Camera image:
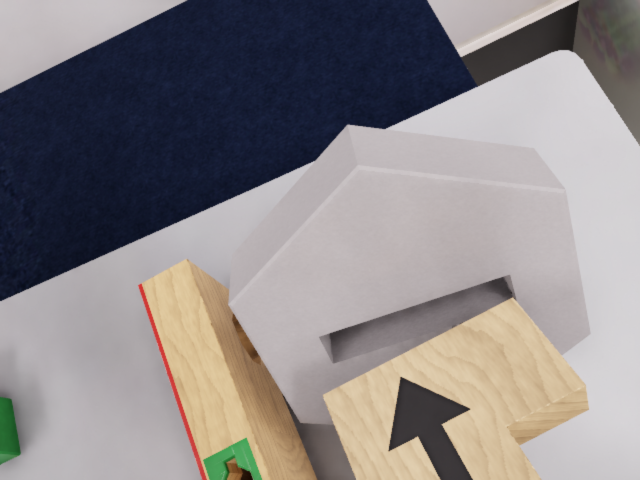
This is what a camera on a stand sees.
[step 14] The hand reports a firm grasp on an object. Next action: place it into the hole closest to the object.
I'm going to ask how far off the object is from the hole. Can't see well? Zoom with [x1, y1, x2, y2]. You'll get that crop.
[230, 140, 570, 480]
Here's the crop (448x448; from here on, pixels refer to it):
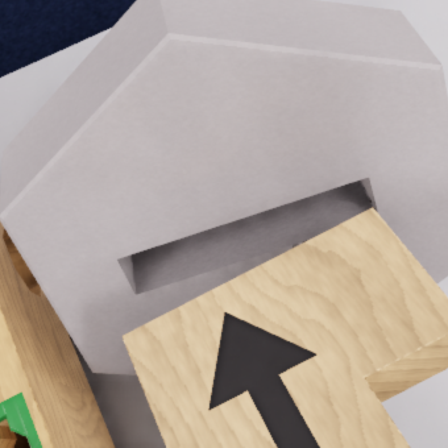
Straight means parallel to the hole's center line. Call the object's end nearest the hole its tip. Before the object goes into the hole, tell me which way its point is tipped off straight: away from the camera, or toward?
Toward
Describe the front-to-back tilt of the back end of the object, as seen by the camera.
Leaning away from the camera
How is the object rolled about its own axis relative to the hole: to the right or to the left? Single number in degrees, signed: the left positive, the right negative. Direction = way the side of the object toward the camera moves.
+1
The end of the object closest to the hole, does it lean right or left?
It leans left.
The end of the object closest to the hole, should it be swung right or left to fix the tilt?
It should be swung right.
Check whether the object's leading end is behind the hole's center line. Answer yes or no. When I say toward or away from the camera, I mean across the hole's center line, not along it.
No
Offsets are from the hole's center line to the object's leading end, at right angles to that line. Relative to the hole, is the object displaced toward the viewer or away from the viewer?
Toward the viewer
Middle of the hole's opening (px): (247, 238)
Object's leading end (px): (253, 286)
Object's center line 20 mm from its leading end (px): (288, 344)
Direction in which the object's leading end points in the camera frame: [-0.30, -0.57, 0.76]
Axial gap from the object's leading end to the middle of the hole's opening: 22.6 mm
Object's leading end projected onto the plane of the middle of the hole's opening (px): (237, 228)
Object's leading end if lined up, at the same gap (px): (264, 295)
